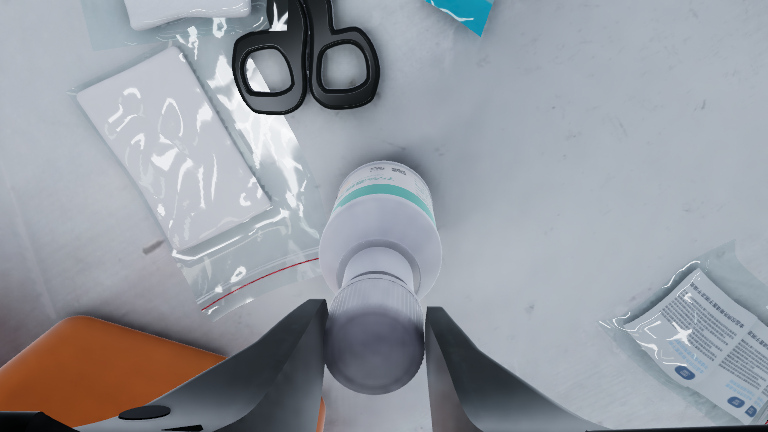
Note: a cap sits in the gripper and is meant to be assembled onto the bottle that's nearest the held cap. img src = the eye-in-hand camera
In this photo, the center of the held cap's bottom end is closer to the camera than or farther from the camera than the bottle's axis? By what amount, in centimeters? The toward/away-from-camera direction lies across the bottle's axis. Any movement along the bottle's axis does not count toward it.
Farther, 0.3 cm

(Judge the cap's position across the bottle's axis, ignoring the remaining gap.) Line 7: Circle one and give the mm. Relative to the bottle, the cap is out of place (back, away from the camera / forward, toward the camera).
Back, away from the camera, 3 mm

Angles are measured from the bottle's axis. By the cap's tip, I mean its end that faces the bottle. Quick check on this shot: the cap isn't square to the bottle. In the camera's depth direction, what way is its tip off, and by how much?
Away from the camera, 4°

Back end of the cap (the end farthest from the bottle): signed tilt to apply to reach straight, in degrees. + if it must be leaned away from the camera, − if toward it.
4°

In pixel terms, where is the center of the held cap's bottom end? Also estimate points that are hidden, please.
(375, 317)

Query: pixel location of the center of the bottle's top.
(376, 305)

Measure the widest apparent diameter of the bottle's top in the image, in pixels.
76 px

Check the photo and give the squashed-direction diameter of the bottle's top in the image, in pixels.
67 px

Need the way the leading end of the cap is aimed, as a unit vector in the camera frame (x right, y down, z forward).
[0.03, -0.26, 0.97]

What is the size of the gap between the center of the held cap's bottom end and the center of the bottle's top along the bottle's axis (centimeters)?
0.3 cm

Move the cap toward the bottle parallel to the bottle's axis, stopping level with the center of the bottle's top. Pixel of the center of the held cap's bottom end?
(376, 312)

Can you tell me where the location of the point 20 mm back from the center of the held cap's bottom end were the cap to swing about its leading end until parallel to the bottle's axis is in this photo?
(373, 356)
